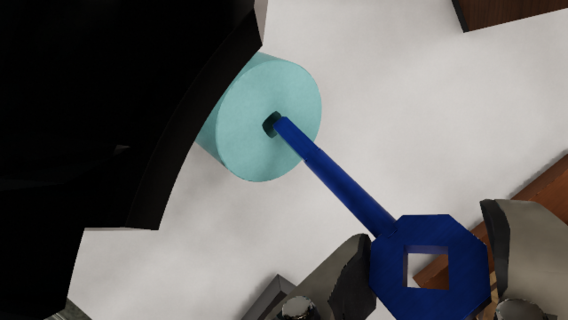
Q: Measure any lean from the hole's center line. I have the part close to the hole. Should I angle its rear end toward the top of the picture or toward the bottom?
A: Top
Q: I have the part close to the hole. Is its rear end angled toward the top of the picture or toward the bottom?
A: Bottom
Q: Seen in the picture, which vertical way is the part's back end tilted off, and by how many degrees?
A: Down, 11°
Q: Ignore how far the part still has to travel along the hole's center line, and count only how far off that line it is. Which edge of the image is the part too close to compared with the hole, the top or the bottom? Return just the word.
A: top
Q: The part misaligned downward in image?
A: No
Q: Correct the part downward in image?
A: Yes
